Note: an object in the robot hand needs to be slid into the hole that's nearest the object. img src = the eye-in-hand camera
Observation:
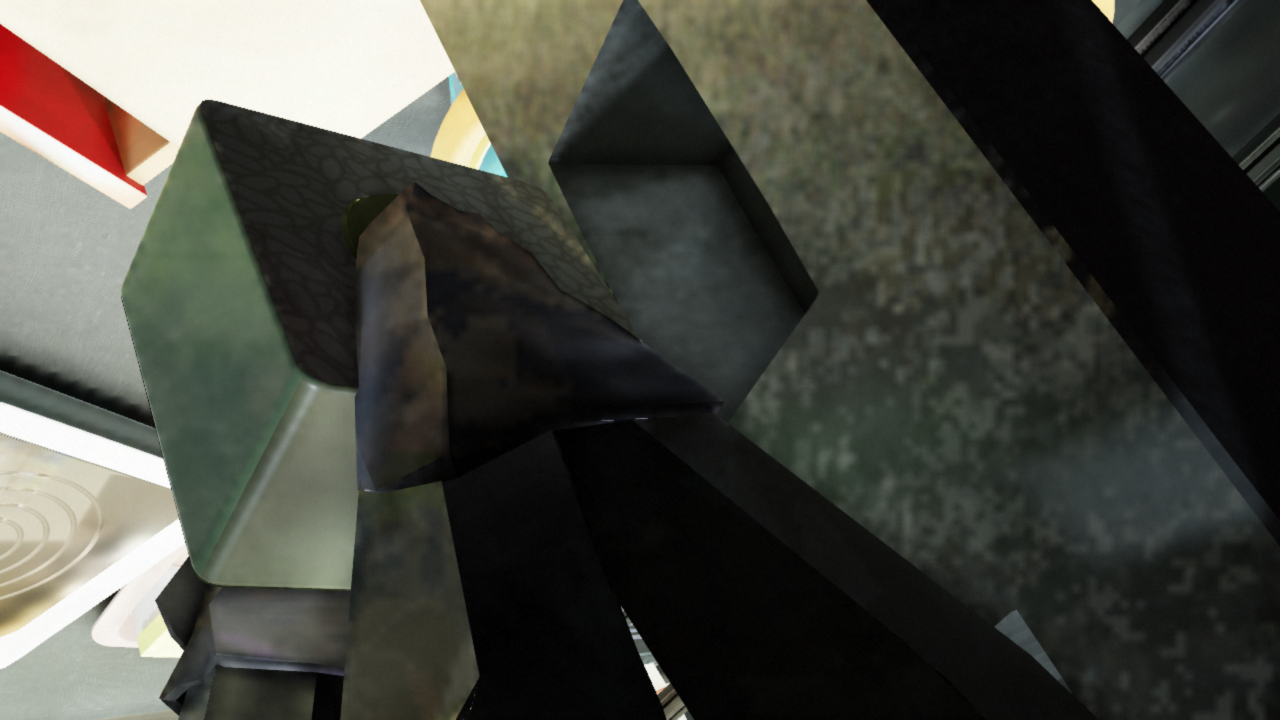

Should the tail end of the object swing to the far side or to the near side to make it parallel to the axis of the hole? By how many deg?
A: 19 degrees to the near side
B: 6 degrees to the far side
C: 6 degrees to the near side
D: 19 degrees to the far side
B
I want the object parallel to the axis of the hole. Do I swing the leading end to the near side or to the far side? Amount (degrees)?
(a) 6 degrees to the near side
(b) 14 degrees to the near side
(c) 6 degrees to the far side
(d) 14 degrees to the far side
a
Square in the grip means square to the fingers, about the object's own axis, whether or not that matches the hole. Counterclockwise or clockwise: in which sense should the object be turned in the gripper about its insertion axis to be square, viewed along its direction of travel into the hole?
Clockwise
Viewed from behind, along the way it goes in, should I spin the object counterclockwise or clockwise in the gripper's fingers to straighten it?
clockwise
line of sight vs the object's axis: 54 degrees
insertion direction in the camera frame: [0.83, -0.07, 0.55]
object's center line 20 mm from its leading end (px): [383, 353]
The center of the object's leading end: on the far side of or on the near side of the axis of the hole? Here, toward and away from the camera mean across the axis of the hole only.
far side
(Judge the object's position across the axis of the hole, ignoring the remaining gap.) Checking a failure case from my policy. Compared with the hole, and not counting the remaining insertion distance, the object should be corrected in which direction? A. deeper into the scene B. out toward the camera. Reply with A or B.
B
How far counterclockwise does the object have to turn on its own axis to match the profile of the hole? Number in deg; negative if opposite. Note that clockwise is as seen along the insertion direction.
-9
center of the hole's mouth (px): [664, 218]
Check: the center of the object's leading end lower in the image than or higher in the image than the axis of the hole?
lower
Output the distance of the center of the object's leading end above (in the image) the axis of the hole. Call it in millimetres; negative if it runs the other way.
-15.0
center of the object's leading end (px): [564, 381]
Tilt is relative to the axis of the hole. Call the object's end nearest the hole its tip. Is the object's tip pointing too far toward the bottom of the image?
Yes
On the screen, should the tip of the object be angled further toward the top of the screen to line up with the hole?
Yes
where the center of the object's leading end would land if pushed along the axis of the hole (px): [610, 377]
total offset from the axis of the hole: 18.7 mm
